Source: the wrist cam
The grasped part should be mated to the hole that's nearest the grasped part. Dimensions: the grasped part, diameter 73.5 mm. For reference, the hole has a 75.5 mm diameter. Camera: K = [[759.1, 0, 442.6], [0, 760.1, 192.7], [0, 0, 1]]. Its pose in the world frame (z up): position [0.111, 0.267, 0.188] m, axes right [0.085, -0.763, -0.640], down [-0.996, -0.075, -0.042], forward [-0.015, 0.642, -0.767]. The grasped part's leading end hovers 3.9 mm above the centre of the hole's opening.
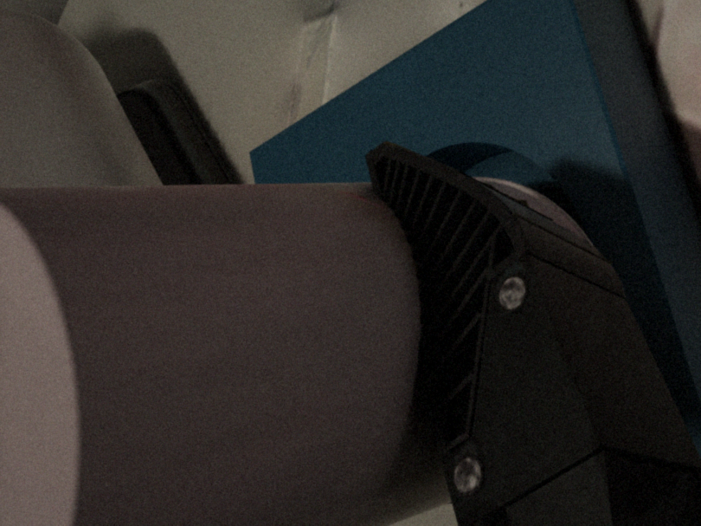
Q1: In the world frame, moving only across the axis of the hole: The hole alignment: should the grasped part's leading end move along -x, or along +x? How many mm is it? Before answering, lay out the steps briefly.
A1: Move down in the image ≈ -9.5 mm, along [-0.97, -0.26, 0.00]
Move farther from the camera ≈ 5.3 mm, along [-0.26, 0.97, 0.00]
x: -9.5 × -0.97 + 5.3 × -0.26 = 7.8 mm
Answer: 7.8 mm +x
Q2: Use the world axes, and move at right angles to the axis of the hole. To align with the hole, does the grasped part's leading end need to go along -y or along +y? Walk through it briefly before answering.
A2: Move down in the image ≈ -9.5 mm, along [-0.97, -0.26, 0.00]
Move farther from the camera ≈ 5.3 mm, along [-0.26, 0.97, 0.00]
y: -9.5 × -0.26 + 5.3 × 0.97 = 7.6 mm
Answer: +y
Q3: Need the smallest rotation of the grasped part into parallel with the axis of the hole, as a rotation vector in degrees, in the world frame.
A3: [-6, -1, 0]
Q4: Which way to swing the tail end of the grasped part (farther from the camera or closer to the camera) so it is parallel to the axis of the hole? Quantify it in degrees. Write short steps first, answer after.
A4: Leading end at (478, 325)
50 mm back along its center line: (344, 348)
If it were straight, that would be at (325, 348)
The difference has a component of 17.9 px closer to the camera
At about 3.46 px/mm, that's 17.9 / 3.46 = 5.2 mm
Its tail end leans asin(5.2 / 50) = 6° that way, so its leading end points farther from the camera
Answer: 6° farther
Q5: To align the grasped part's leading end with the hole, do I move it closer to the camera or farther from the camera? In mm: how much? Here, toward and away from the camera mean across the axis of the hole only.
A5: 5.3 mm farther
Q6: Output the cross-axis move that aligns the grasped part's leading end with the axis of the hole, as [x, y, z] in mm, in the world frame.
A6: [7.8, 7.6, 0.0]
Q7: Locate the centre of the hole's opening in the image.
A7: (467, 288)
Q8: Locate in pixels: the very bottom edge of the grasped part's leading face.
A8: (498, 480)
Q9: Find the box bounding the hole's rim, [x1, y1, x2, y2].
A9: [365, 142, 599, 439]
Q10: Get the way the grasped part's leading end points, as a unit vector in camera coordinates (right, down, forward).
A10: [0.56, 0.05, 0.83]
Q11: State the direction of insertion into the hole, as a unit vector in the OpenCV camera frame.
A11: [0.64, 0.04, 0.77]
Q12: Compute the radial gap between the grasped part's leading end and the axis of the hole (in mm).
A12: 10.8
